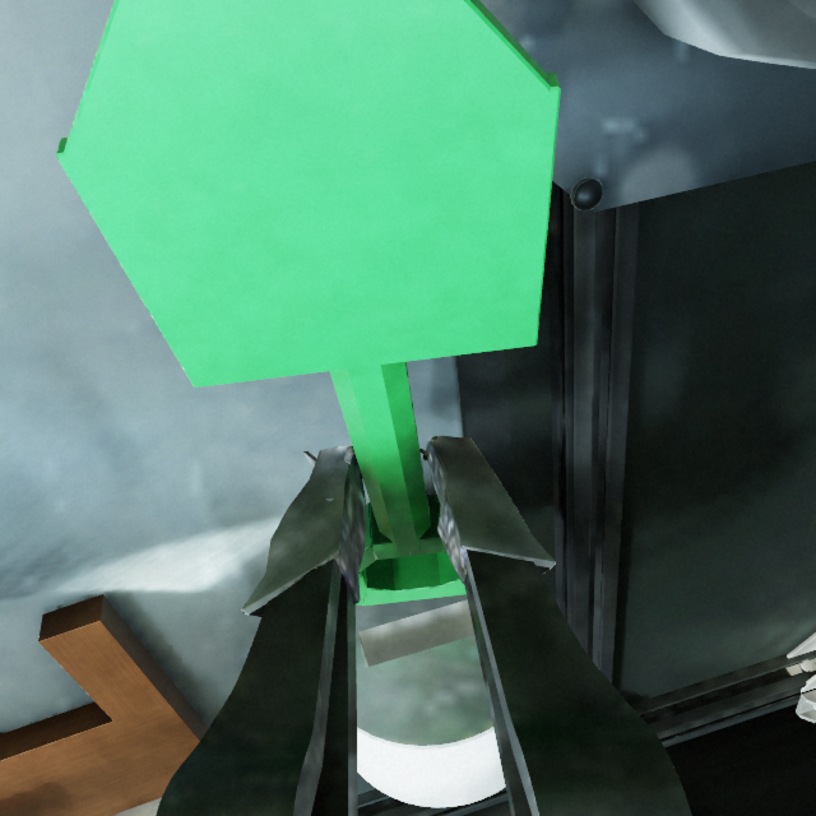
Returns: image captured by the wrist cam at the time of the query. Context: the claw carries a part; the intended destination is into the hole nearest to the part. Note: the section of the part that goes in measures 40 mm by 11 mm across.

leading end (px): (418, 580)
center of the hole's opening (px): (429, 629)
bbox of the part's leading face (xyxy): [356, 555, 483, 607]
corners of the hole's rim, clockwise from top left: (357, 632), (488, 593), (502, 626), (365, 667)
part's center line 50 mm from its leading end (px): (401, 505)
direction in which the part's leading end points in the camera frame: [0.09, 0.53, 0.84]
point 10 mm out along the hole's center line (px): (425, 609)
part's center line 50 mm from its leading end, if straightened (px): (392, 450)
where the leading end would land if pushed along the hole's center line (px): (427, 624)
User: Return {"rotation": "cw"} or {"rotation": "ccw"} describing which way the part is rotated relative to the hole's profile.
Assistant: {"rotation": "cw"}
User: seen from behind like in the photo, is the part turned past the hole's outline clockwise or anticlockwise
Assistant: clockwise
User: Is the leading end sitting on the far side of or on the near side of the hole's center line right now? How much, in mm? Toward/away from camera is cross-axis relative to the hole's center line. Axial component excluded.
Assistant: far side, 1.8 mm
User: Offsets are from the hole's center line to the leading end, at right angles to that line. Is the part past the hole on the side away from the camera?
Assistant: Yes
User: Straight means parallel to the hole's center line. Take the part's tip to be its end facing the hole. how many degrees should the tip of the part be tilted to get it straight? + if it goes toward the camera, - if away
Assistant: +19°
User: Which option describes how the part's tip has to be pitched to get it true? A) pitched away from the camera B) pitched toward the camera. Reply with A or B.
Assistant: B
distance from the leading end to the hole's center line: 1.8 mm
